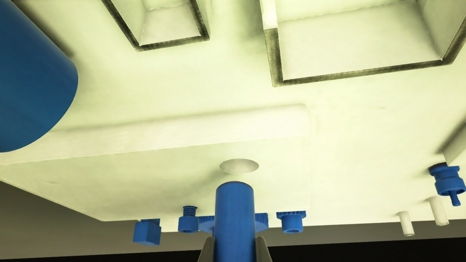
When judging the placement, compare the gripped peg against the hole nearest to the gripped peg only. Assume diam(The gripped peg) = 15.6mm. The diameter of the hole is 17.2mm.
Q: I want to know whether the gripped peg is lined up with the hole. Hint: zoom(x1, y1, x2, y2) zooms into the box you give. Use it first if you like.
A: zoom(140, 72, 330, 262)
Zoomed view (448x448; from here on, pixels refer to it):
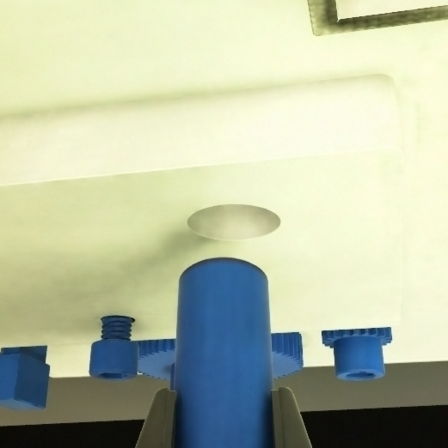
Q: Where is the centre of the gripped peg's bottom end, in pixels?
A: x=223, y=281
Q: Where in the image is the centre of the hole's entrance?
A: x=233, y=223
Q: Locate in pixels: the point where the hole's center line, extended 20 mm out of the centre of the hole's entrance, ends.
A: x=234, y=330
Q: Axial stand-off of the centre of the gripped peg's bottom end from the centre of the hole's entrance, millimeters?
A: 12.1 mm
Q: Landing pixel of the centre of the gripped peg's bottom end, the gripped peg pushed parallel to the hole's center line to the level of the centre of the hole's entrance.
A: x=223, y=217
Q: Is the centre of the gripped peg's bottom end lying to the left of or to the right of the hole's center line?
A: left
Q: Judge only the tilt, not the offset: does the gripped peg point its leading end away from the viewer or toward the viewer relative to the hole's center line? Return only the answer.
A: away
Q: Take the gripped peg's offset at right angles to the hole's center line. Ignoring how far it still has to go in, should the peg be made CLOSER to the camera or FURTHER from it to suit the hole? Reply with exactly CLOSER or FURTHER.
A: FURTHER
